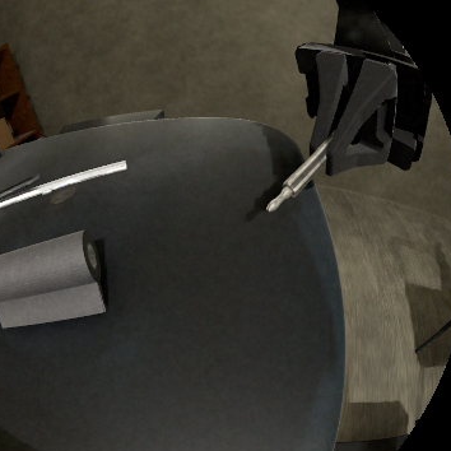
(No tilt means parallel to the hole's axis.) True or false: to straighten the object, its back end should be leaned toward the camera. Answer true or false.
true

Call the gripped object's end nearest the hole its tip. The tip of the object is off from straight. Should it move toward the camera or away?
away

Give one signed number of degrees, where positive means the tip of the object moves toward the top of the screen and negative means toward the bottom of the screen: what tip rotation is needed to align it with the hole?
23.2

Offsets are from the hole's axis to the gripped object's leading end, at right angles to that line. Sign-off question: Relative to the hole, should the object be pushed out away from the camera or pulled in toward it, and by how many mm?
Out away from the camera, 3.0 mm

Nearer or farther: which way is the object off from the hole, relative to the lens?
Nearer
